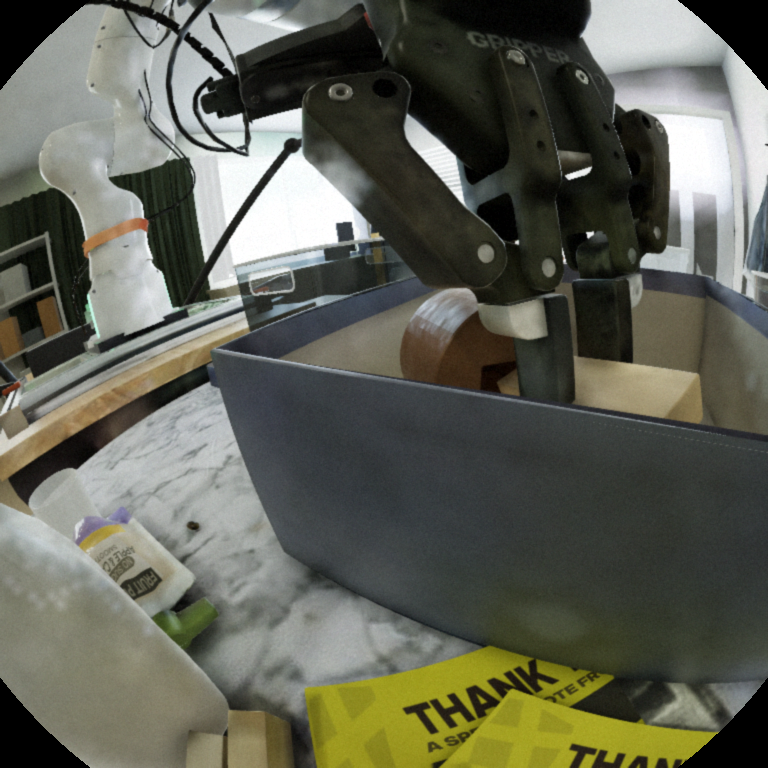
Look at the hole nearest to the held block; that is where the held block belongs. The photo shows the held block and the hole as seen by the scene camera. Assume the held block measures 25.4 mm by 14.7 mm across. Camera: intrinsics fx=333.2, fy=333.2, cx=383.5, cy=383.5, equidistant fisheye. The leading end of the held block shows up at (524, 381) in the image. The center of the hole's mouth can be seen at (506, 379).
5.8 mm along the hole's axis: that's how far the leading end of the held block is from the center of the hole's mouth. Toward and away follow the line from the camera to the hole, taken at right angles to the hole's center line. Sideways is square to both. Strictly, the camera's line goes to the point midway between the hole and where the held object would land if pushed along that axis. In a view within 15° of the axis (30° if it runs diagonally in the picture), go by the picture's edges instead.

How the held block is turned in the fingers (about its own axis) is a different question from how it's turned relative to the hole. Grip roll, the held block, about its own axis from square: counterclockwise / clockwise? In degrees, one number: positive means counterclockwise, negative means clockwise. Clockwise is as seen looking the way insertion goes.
14.1
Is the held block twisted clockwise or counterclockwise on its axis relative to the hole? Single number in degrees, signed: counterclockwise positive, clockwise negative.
23.2
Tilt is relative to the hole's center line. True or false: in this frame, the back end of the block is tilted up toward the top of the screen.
True
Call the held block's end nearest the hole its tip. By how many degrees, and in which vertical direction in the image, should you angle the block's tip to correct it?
9.8° up
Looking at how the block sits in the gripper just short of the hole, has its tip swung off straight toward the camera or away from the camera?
Its tip has swung 10.0° away from the camera.
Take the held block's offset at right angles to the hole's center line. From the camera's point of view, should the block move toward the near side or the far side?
Toward the near side.
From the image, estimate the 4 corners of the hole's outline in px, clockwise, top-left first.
(481, 366), (532, 358), (528, 391), (479, 402)
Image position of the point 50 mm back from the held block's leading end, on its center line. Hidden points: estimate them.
(612, 403)
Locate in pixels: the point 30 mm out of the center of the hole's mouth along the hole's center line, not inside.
(551, 408)
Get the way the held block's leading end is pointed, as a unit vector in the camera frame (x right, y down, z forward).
[-0.19, -0.15, 0.97]
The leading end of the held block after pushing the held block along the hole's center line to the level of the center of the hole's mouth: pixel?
(516, 376)
